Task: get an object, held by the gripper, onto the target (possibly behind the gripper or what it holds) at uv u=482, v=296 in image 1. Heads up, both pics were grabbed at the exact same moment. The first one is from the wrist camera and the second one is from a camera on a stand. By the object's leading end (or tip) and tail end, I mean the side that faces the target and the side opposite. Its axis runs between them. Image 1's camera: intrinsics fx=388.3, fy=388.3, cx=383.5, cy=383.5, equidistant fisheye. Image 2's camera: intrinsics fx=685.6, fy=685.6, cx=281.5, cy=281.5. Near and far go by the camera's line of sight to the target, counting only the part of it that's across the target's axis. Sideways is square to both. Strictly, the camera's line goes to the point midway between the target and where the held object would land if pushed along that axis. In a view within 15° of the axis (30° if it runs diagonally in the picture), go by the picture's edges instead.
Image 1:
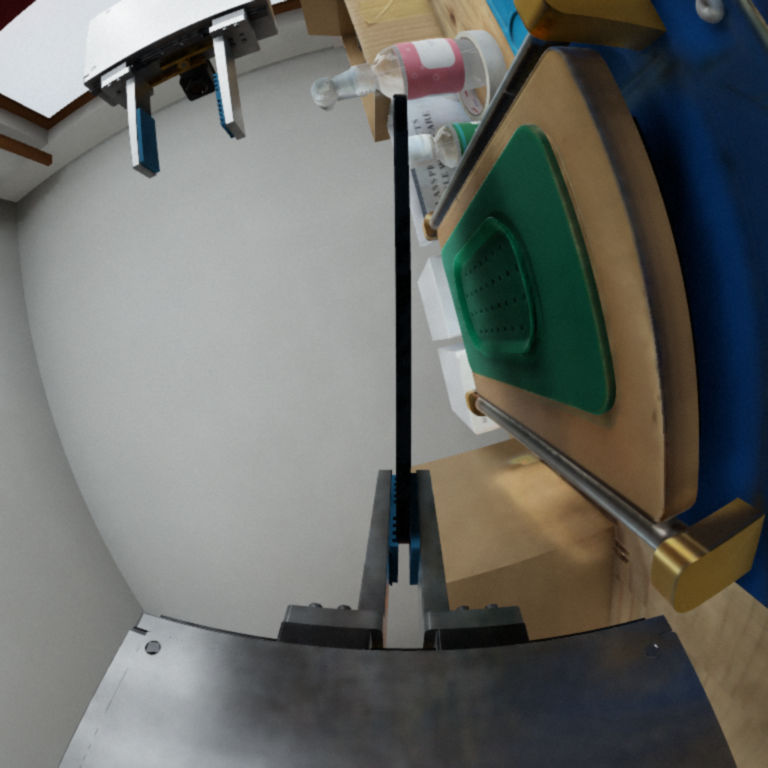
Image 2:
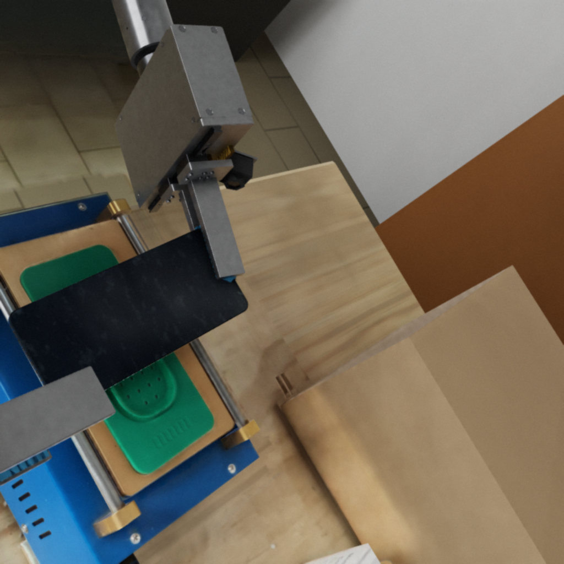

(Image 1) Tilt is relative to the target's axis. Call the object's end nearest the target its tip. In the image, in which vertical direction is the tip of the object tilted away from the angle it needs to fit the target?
Down
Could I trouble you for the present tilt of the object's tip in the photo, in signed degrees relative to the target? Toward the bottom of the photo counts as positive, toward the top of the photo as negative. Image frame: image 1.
+14°
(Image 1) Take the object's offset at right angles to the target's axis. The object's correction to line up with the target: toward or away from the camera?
Away
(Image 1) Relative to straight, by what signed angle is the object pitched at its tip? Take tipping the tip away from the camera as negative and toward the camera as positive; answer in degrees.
+3°
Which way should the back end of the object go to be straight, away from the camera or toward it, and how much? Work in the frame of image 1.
Toward the camera, 3 degrees.
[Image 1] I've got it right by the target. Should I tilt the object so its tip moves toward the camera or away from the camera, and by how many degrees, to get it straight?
Tip away from the camera, 3°
